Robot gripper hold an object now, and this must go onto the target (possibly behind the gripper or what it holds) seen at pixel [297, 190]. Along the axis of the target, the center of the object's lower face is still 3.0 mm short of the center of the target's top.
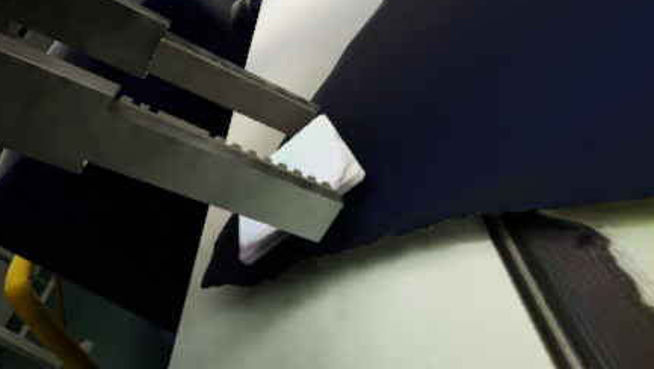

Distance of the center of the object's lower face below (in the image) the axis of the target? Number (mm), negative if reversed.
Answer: -1.4

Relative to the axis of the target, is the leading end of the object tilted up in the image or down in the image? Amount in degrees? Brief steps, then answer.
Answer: Leading end at (296, 183)
10 mm back along its center line: (273, 162)
If it were straight, that would be at (273, 162)
The difference has a component of 0.3 px down in the image
At about 3.51 px/mm, that's 0.3 / 3.51 = 0.1 mm
Its tail end leans asin(0.1 / 10) = 1° that way, so its leading end points up in the image
=> Up, 1°

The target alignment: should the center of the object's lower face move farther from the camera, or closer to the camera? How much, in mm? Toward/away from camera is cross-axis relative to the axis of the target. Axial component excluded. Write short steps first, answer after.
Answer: Leading end at (296, 183), target at (297, 190)
Gap along the axis ≈ 3.0 mm
Pushed straight on, it lands at (303, 189)
Its miss has a component of 2.8 px closer to the camera
Scale that way ≈ 1.55 px/mm
Offset = 2.8 / 1.55 = 1.8 mm
=> Farther, 1.8 mm

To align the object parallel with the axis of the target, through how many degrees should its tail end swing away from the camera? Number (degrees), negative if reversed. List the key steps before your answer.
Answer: If it were straight, the object would be seen about 63° from end-on
It's seen about 63° from end-on
Its tail end leans 63 - 63 = 0°
=> 0

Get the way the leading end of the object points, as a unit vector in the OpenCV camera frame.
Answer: [0.64, 0.66, 0.39]

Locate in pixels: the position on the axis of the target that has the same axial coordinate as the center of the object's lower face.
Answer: (291, 184)

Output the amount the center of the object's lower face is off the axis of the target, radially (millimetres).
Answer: 2.3 mm
